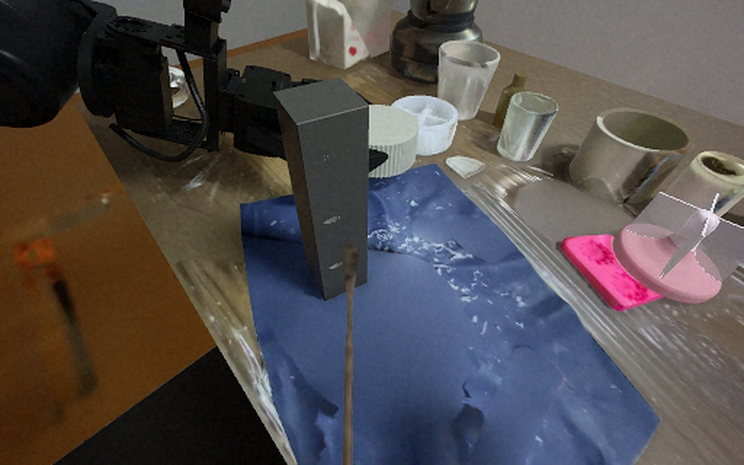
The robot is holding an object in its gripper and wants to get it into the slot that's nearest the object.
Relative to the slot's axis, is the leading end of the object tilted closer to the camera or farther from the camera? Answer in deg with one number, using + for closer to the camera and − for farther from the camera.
-10.3

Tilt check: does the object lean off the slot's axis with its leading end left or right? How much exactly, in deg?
24.8° right

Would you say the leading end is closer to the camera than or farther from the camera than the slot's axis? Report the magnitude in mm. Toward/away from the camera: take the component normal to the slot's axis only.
7 mm closer
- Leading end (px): x=350, y=243
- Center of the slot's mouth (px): x=332, y=220
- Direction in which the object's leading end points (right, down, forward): [-0.03, -0.73, 0.68]
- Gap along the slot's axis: 31 mm
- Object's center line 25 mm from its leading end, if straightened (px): x=369, y=272
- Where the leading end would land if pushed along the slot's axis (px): x=330, y=213
